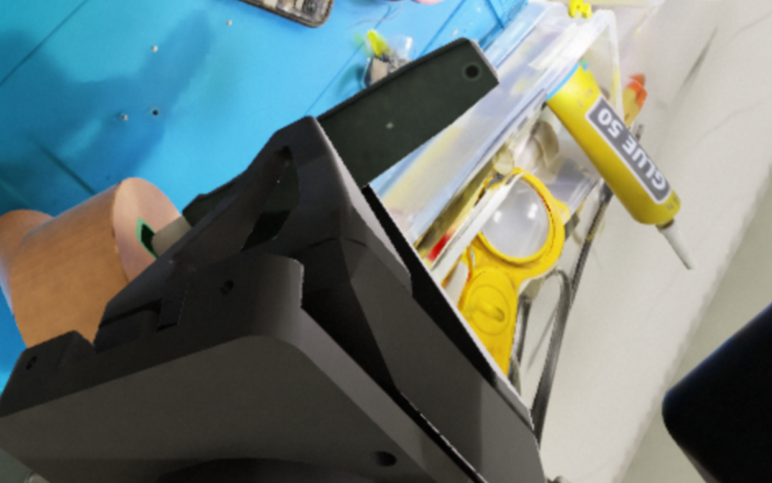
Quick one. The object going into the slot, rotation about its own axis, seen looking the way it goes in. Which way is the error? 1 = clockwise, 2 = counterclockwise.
1

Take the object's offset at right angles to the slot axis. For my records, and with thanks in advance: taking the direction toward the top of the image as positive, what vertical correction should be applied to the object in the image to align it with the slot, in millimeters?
+3 mm

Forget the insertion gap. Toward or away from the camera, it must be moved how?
Away from the camera

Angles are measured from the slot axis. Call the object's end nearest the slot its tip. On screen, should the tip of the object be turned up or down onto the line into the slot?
up

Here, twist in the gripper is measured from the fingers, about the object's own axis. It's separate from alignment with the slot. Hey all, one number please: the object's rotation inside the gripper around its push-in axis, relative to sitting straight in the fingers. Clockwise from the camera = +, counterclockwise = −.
16°

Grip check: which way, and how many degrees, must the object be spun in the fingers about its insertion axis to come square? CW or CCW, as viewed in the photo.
CCW 16°

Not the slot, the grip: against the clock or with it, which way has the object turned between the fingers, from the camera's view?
with
